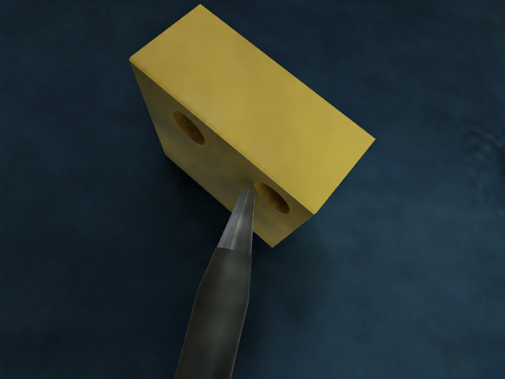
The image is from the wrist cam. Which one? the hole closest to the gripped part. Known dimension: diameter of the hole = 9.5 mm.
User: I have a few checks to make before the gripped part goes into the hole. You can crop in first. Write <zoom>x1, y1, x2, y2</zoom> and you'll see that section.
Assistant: <zoom>120, 70, 360, 310</zoom>
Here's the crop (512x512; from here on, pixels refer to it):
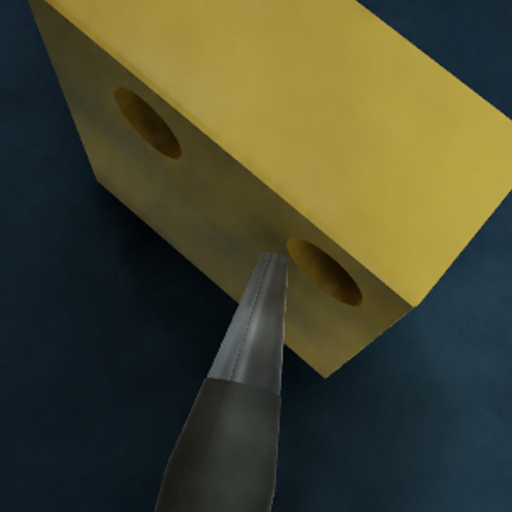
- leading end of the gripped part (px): (274, 258)
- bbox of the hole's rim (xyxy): [286, 237, 362, 306]
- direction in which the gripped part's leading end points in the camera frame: [0.22, -0.92, 0.32]
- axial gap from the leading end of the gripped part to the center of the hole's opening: 2.0 mm
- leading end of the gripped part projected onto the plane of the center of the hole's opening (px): (288, 243)
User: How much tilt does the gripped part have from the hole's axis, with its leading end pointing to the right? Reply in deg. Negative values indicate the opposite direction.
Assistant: -27
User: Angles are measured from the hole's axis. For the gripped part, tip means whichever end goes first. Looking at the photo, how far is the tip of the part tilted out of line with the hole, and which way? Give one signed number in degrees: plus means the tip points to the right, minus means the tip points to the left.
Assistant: -27°
